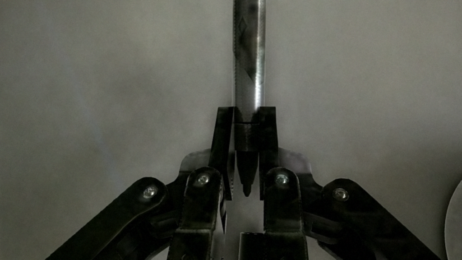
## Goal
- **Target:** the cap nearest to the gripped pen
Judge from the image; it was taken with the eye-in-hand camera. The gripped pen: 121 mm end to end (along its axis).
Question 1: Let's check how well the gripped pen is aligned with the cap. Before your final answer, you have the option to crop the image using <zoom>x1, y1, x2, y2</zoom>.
<zoom>180, 120, 320, 260</zoom>
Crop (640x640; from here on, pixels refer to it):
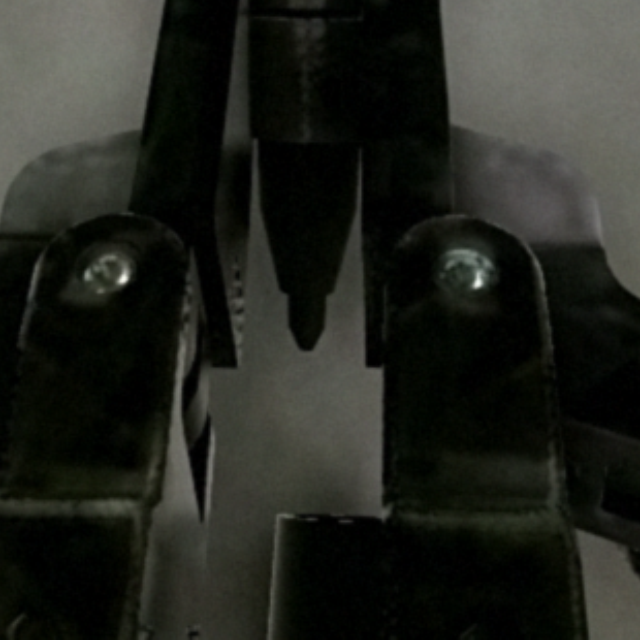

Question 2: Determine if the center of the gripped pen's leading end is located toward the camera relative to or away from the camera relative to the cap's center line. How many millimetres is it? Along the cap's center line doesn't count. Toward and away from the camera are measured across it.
Unclear from this view: probably between 16.0 mm toward and 5.0 mm away. A closer look or another angle would help.

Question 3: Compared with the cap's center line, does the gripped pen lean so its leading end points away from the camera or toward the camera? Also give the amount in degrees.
Away, 23°

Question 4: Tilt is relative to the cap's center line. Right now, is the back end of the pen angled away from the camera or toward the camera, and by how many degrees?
Toward the camera, 23 degrees

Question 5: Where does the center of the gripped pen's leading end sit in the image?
(306, 351)

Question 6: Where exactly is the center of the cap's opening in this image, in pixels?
(353, 518)

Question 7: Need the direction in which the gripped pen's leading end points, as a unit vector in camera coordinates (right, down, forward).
[-0.01, 0.99, 0.11]

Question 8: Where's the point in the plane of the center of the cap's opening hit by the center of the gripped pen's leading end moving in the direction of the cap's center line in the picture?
(302, 516)

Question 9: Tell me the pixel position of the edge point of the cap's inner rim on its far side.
(352, 516)

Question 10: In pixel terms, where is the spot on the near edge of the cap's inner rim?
(354, 521)

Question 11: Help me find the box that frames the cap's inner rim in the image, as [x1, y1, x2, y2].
[286, 515, 420, 523]

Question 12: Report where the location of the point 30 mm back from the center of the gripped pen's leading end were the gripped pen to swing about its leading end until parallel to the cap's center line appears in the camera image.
(313, 78)
